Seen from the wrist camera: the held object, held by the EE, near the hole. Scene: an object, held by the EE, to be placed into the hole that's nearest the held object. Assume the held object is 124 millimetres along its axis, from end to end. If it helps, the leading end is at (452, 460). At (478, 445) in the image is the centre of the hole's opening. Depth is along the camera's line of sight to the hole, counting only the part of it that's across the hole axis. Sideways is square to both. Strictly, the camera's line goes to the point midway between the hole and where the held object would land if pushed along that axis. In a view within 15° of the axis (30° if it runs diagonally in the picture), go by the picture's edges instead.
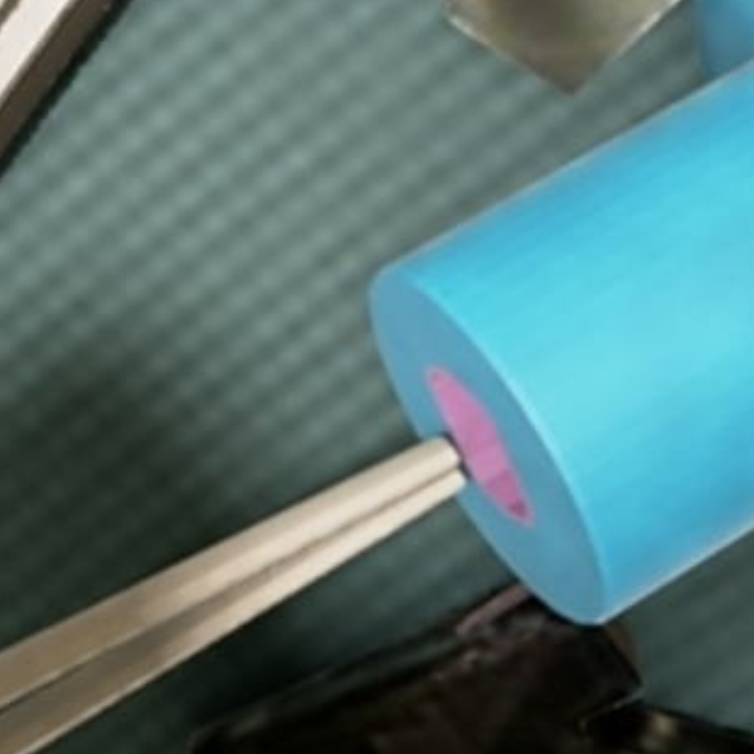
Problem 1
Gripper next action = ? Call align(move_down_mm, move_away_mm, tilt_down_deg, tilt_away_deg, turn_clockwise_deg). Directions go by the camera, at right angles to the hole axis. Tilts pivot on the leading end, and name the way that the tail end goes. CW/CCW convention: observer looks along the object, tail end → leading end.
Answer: align(0.0, 4.8, 1, 0, 0)
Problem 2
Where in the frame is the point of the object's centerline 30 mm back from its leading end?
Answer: (67, 674)
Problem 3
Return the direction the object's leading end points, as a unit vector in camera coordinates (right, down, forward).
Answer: [0.89, -0.43, 0.18]
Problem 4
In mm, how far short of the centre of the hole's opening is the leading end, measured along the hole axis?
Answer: 3.5 mm
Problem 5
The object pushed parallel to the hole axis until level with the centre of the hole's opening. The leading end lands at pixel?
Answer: (494, 435)
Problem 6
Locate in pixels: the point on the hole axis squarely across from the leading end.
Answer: (437, 469)
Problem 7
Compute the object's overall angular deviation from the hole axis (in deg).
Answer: 1 deg
